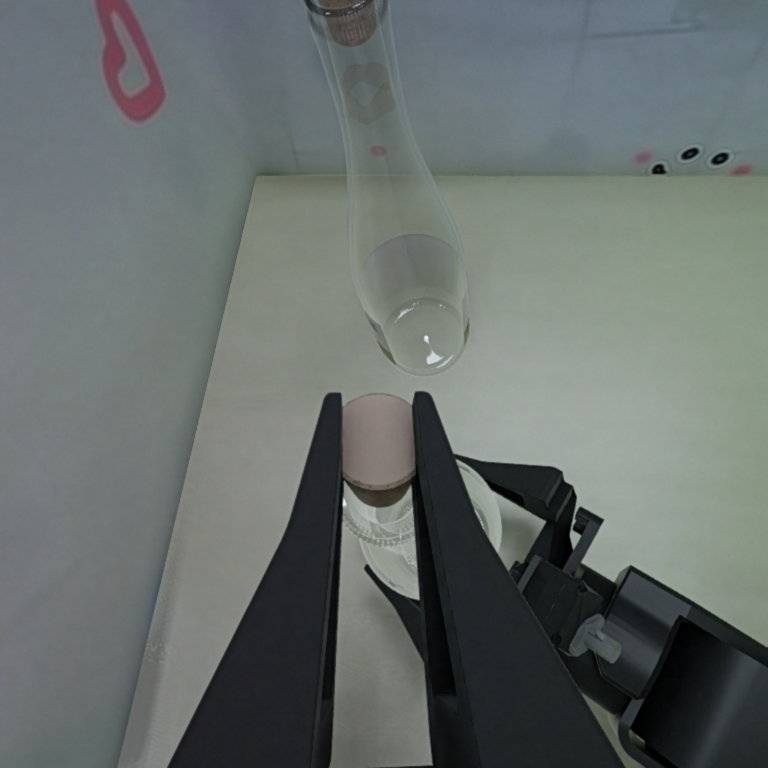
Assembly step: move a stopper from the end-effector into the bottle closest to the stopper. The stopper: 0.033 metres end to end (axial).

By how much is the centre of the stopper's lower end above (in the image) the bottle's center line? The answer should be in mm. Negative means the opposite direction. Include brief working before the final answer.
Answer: Leading end at (380, 478), bottle at (381, 486)
Gap along the axis ≈ 2.2 mm
Pushed straight in, it lands at (381, 479)
Its miss has a component of 6.9 px up in the image
Scale that way ≈ 3.6 px/mm
Offset = 6.9 / 3.6 = 1.9 mm
So: 1.9
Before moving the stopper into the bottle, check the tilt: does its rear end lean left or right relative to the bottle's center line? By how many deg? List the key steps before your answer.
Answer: Leading end at (380, 478)
30 mm back along its center line: (378, 443)
If it were straight, that would be at (358, 458)
The difference has a component of 19.3 px right
At about 4.35 px/mm, that's 19.3 / 4.35 = 4.4 mm
Its rear end leans asin(4.4 / 30) = 8° that way, so its leading end points left
So: right, 8 deg
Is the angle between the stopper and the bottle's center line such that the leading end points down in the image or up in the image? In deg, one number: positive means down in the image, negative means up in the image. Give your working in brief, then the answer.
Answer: Leading end at (380, 478)
30 mm back along its center line: (378, 443)
If it were straight, that would be at (358, 458)
The difference has a component of 15.1 px up in the image
At about 4.36 px/mm, that's 15.1 / 4.36 = 3.5 mm
Its rear end leans asin(3.5 / 30) = 7° that way, so its leading end points down in the image
So: 7
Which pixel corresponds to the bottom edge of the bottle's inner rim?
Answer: (381, 527)
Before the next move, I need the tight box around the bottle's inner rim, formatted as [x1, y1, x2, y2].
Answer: [343, 446, 421, 526]
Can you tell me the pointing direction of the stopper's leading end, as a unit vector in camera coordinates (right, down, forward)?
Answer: [0.01, 0.42, 0.91]
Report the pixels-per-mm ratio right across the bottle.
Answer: 3.5
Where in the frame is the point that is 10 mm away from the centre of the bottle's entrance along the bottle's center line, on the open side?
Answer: (375, 481)
